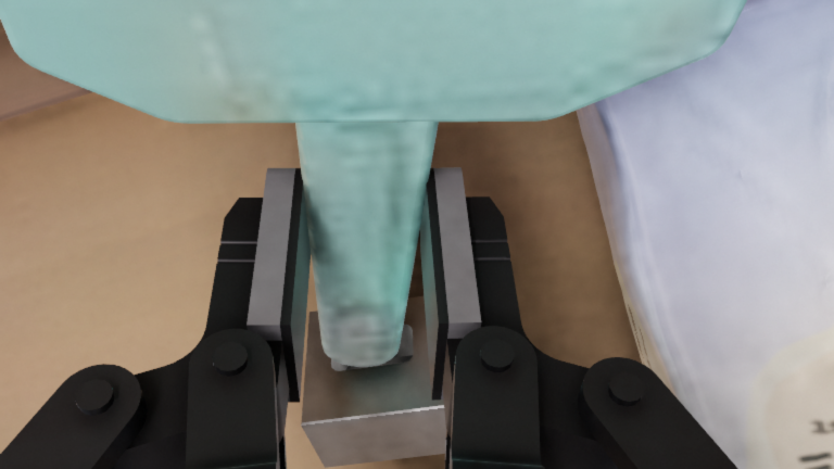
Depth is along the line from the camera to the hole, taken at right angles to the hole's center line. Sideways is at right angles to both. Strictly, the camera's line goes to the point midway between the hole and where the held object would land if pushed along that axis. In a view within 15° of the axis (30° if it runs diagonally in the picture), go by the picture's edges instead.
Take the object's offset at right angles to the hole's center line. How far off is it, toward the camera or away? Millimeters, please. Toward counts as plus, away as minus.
+3 mm
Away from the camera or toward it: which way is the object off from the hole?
toward
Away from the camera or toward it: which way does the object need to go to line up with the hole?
away
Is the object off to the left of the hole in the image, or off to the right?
It's off to the left.
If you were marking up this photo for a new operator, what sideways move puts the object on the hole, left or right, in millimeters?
Right, 3 mm
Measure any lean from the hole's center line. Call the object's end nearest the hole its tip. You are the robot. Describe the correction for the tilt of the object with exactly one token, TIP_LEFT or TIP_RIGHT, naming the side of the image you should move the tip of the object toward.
TIP_RIGHT
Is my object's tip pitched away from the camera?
Yes.
